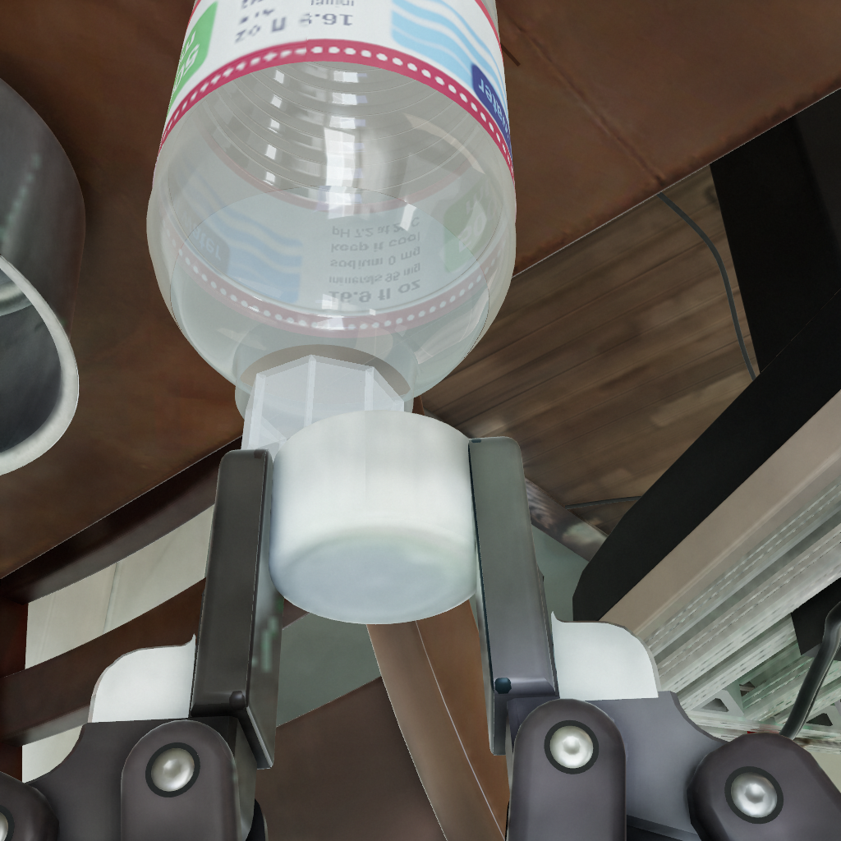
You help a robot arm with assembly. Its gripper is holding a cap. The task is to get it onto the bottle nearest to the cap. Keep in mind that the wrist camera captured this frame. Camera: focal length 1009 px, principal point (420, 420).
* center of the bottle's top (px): (319, 475)
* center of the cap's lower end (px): (378, 473)
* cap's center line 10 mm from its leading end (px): (379, 534)
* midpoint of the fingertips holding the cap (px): (379, 477)
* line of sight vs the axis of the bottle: 57°
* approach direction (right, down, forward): [-0.01, -0.80, 0.59]
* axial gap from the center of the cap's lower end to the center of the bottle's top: 3.3 mm
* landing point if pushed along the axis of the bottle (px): (378, 454)
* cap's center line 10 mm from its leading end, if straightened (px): (377, 535)

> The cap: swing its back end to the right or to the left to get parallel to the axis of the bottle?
left

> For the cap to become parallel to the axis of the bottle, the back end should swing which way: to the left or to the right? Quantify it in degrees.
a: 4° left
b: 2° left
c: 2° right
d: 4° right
b

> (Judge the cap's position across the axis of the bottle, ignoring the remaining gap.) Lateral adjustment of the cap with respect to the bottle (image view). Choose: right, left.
Left

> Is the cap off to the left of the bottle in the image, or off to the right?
It's off to the right.

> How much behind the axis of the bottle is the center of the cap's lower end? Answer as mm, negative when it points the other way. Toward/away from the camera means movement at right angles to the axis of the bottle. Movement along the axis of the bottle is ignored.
-6.1

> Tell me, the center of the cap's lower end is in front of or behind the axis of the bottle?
in front

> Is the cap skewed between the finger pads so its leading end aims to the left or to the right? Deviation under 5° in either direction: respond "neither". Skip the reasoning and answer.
neither

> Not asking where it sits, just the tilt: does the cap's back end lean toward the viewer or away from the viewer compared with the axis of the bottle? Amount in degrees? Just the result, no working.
toward, 1°
